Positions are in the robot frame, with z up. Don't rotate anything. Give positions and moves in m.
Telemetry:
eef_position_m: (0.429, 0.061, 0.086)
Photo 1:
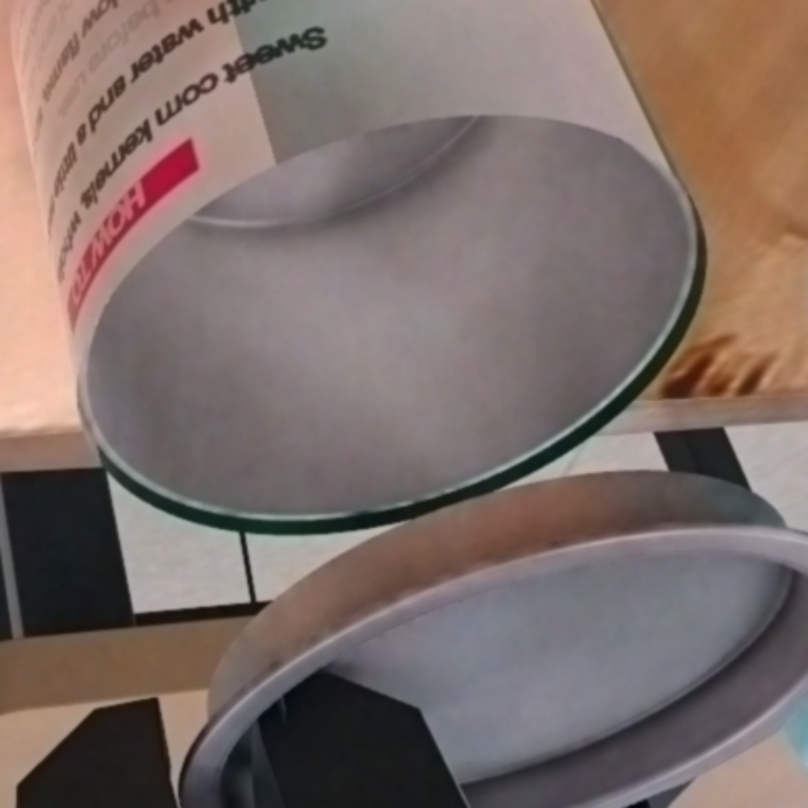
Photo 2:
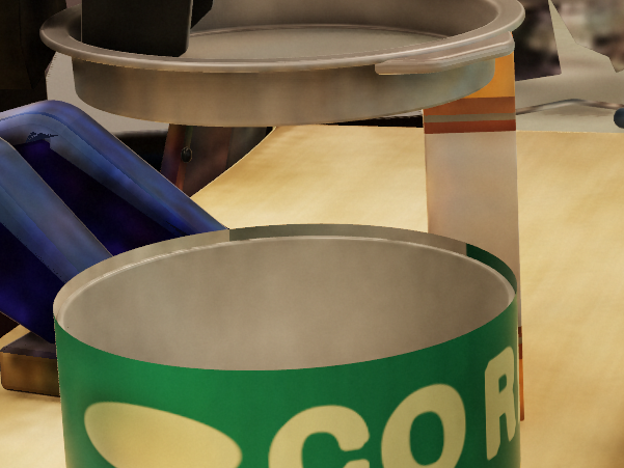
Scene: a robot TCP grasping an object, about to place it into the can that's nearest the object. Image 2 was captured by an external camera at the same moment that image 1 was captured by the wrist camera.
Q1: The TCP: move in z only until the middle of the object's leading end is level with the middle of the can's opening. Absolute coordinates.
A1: (0.429, 0.061, 0.053)
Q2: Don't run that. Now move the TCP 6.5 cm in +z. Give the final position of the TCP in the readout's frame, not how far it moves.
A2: (0.429, 0.061, 0.151)
